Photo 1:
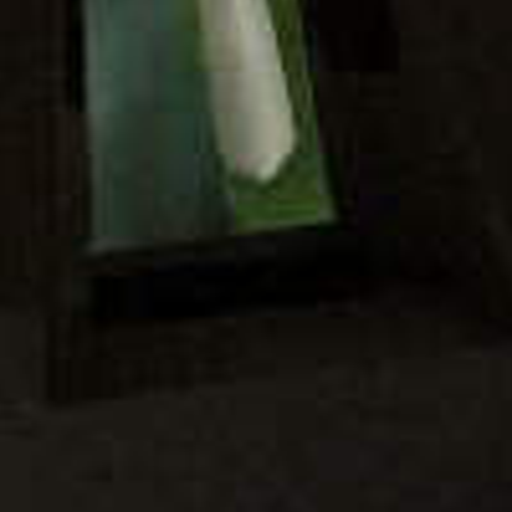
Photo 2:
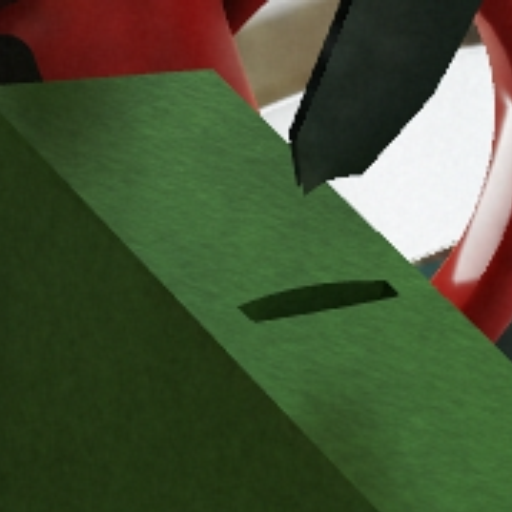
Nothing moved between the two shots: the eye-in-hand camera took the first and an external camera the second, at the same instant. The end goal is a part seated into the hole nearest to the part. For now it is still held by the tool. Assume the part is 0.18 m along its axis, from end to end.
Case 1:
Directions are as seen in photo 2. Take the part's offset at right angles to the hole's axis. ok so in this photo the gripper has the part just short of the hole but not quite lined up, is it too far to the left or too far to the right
too far to the left

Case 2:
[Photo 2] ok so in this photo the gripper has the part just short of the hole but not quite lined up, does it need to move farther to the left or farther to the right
farther to the right

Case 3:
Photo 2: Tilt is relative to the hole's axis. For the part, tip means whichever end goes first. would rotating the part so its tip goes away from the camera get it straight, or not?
no

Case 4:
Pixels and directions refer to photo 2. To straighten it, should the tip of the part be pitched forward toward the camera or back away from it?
The tip should be pitched forward toward the camera.

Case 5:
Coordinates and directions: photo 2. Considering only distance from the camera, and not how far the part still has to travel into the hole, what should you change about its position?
Move it closer to the camera

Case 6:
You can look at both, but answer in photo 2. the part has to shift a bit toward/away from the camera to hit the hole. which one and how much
toward, 7.3 mm

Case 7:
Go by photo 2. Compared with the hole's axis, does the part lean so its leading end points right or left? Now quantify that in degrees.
Left, 4 degrees

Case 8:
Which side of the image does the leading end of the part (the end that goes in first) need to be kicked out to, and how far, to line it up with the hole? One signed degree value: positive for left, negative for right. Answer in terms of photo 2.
-4°
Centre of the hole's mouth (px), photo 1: [276, 141]
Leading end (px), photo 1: [264, 176]
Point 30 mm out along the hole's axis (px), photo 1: [249, 122]
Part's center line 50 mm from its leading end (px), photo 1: [241, 57]
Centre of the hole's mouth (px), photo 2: [318, 297]
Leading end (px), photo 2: [327, 179]
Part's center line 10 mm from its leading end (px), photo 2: [366, 100]
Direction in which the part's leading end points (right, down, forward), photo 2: [-0.41, 0.43, 0.81]
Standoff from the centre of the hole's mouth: 6.3 mm
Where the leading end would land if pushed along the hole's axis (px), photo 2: [305, 242]
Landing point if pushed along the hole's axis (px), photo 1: [269, 179]

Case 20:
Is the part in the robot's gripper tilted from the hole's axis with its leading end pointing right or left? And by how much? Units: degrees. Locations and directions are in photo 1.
Left, 6 degrees

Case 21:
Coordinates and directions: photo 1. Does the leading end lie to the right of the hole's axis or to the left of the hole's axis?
Left
